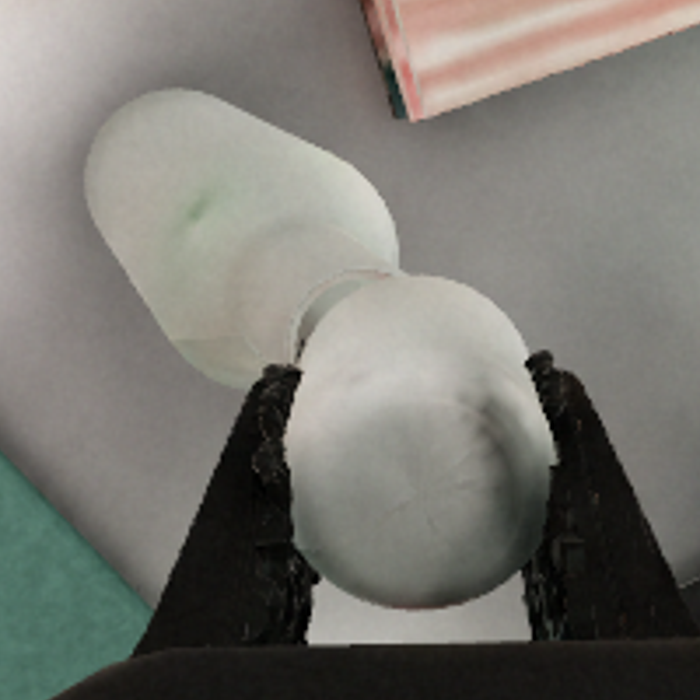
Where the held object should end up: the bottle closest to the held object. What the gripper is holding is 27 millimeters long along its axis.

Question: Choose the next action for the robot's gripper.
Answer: Tilt the held object's rear end 18 degrees right, pivoting on its leading end. Then guide it straight on.
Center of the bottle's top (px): (359, 342)
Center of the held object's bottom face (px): (415, 389)
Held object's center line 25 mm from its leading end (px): (417, 485)
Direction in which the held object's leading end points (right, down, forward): [0.01, -0.26, 0.97]
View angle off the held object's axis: 18 degrees
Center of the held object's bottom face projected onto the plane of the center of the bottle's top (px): (358, 339)
